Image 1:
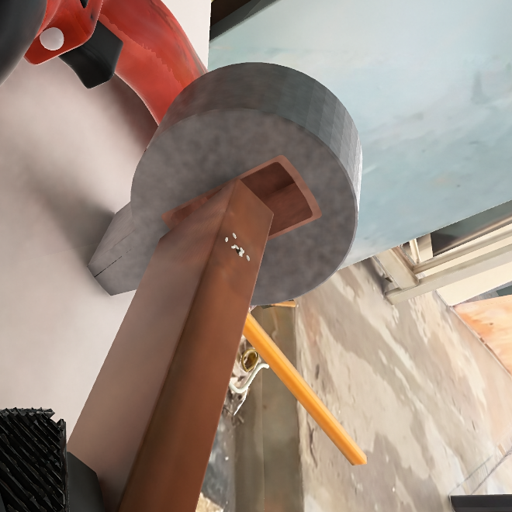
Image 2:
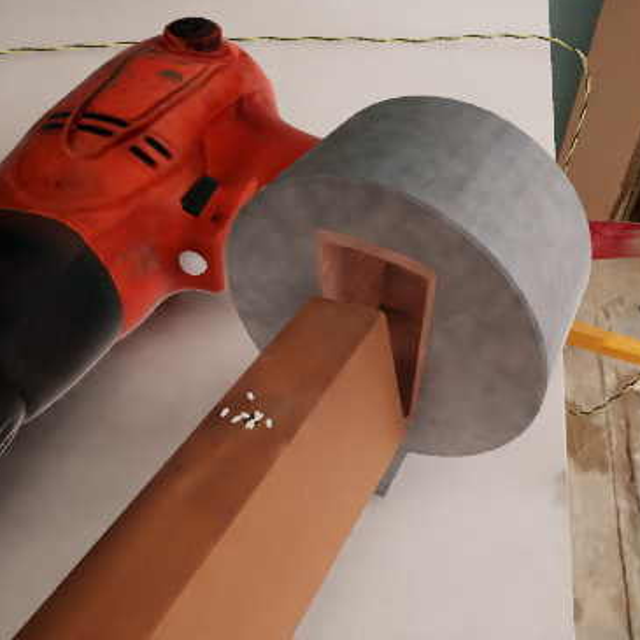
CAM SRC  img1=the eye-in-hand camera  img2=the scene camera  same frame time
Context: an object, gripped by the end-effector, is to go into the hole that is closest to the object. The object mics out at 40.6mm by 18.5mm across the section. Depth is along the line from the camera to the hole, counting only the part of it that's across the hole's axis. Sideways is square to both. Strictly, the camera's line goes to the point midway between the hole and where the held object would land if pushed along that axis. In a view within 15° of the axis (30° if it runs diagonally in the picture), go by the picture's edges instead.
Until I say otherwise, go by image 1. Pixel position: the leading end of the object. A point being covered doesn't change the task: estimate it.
[214, 227]
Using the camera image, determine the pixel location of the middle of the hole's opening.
[240, 215]
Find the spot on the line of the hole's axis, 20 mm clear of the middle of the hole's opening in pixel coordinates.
[230, 246]
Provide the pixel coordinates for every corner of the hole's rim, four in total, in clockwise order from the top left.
[168, 215], [280, 159], [316, 214], [204, 265]
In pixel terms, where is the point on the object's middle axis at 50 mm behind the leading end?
[182, 316]
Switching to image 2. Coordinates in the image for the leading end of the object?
[360, 369]
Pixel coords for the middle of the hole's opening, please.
[369, 336]
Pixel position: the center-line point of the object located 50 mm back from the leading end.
[226, 564]
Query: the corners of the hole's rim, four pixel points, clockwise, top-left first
[322, 237], [429, 275], [408, 419], [324, 381]
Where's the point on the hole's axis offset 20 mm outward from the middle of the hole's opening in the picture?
[323, 400]
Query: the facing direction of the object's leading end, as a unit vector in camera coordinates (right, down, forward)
[0.45, -0.59, 0.67]
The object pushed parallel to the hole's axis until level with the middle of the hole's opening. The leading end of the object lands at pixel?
[364, 363]
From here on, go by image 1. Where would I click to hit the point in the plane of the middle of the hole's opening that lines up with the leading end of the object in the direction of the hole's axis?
[215, 224]
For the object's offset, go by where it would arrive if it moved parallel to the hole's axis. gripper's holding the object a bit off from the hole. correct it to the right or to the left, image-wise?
to the right
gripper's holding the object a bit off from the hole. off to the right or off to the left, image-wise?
to the left
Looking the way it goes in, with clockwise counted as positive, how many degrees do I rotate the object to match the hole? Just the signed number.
+12
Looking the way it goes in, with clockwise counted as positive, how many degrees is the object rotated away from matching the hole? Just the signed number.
-12
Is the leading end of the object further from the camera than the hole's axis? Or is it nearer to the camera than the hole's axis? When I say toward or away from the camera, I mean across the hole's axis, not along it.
Further
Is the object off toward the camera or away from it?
away
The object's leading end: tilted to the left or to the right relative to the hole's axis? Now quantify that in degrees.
Right, 1 degree
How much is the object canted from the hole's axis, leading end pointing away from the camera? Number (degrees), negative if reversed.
-1
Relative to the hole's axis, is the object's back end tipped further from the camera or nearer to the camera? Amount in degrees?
Further, 1 degree
